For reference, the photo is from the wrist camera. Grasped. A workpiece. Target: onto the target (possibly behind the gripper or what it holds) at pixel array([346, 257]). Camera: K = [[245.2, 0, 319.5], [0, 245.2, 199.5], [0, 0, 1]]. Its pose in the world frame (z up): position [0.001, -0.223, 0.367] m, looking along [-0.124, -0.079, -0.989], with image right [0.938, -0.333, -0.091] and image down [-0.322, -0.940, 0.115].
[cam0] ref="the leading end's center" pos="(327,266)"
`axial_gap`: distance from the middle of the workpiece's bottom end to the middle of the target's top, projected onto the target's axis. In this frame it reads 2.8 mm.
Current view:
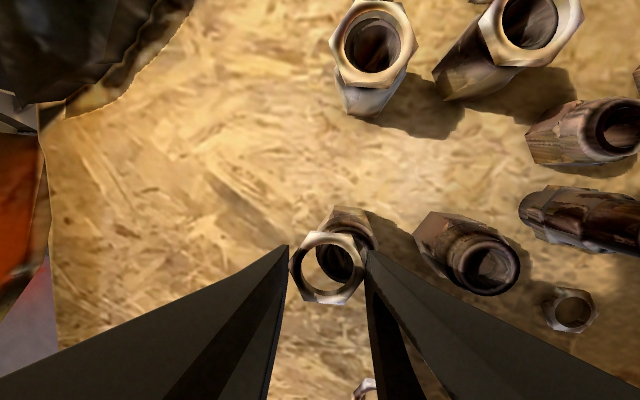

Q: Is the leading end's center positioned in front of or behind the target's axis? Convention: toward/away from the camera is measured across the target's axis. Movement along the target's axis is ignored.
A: behind
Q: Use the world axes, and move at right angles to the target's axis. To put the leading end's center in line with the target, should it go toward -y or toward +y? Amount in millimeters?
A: 0.1 mm +y
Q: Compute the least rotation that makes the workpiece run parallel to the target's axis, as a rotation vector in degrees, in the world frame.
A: [-1, -5, 0]
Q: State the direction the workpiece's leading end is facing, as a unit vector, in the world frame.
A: [-0.09, 0.02, -1.00]
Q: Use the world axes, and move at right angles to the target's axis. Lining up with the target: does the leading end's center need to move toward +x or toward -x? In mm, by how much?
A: 7.6 mm +x
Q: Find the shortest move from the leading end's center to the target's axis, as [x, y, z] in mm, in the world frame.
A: [7.6, 0.1, 0.0]
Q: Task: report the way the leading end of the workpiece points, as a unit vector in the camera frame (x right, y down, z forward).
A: [0.00, -0.10, 0.99]
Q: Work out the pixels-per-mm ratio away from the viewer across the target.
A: 2.6
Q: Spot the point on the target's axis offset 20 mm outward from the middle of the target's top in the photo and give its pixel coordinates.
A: (347,280)
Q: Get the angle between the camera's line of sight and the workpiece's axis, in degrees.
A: 21
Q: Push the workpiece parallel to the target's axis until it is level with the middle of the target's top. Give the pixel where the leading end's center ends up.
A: (327,263)
